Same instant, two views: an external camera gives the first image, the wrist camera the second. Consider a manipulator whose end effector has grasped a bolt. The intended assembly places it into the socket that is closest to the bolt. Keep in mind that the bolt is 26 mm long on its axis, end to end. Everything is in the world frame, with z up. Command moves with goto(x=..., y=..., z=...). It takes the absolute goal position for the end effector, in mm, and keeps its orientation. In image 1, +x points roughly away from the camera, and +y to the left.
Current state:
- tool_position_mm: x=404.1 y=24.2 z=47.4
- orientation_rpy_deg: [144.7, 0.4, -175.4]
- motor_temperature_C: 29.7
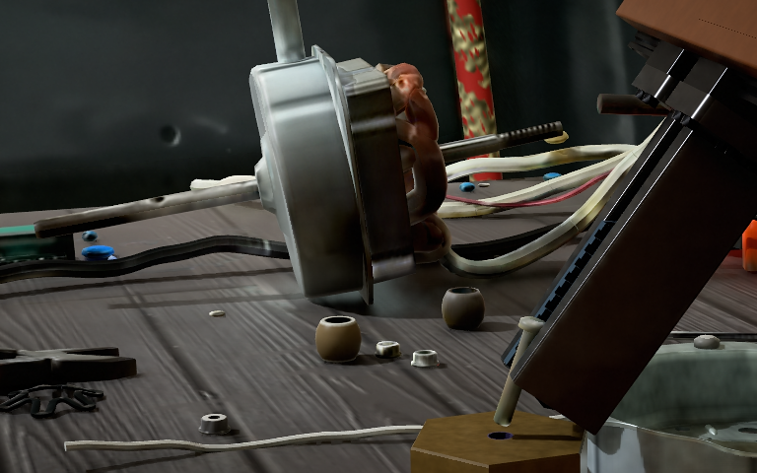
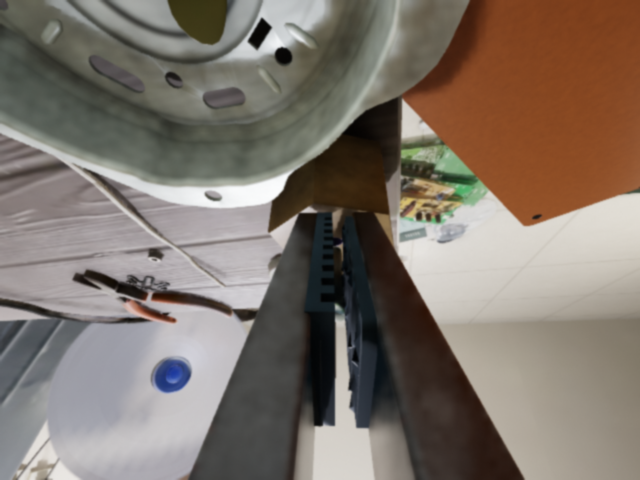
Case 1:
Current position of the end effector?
x=404.1 y=24.2 z=47.4
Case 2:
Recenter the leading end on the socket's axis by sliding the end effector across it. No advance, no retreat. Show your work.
Now at x=404.1 y=24.2 z=47.4
Move by x=0.4 y=0.1 z=0.0
x: 404.1 + 0.4 = 404.5
y: 24.2 + 0.1 = 24.3
z: 47.4 + 0.0 = 47.4
Answer: goto(x=404.5, y=24.3, z=47.4)
